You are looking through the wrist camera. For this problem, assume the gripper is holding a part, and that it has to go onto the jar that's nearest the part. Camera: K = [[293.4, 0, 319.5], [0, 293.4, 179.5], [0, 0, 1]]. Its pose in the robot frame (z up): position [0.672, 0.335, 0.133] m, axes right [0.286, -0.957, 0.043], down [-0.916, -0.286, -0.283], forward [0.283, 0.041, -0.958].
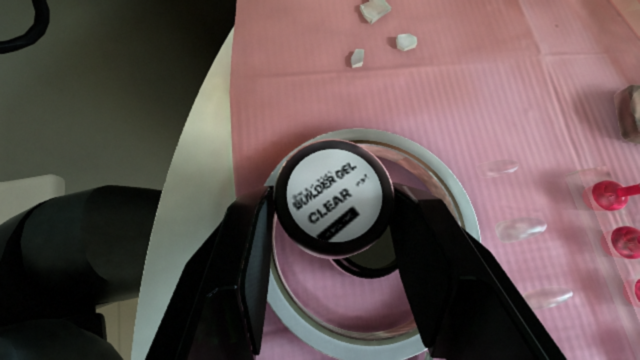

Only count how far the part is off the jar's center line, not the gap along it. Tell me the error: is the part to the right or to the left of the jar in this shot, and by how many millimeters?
To the left, 15.7 millimeters

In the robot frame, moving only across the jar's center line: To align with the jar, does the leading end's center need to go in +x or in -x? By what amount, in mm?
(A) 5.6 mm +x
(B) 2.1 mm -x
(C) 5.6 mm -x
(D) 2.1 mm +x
B

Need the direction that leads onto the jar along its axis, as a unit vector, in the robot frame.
[0.00, 0.00, -1.00]

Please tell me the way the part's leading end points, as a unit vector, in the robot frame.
[0.00, -0.01, -1.00]

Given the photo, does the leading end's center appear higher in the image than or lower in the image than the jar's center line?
higher

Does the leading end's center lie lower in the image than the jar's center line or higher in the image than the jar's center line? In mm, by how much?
higher, 6.9 mm

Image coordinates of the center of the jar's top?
x=374, y=226

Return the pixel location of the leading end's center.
x=331, y=204

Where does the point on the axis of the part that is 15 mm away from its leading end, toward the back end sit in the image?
x=335, y=194

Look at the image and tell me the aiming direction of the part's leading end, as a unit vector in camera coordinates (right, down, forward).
[-0.03, 0.29, 0.96]

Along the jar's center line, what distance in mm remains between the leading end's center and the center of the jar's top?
Can't tell exactly when looking along the axis: probably 2 to 14 mm. A look from the side would settle it.

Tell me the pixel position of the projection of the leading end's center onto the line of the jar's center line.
x=377, y=224

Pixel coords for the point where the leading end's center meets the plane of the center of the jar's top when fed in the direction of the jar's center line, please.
x=330, y=206

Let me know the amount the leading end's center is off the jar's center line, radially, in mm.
17.2 mm
